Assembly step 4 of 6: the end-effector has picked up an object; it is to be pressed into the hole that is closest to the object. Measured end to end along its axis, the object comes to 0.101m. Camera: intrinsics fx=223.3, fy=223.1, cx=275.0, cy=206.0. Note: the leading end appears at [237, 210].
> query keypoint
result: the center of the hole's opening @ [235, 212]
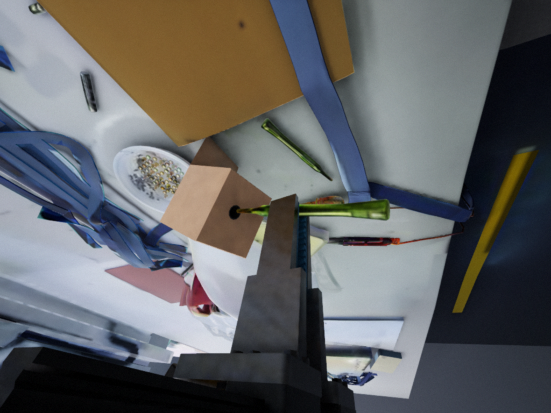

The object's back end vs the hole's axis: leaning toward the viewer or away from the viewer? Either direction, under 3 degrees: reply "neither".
Away
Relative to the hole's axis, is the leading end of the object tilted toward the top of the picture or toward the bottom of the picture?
Down
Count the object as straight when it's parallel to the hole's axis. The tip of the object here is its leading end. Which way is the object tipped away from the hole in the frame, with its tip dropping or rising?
dropping
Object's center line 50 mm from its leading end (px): [296, 210]
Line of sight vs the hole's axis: 39 degrees
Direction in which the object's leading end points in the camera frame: [-0.81, 0.02, 0.58]
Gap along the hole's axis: 3 mm
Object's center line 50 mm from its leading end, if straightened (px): [289, 225]
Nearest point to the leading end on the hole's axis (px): [237, 213]
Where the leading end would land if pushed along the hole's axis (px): [235, 210]
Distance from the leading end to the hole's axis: 2 mm
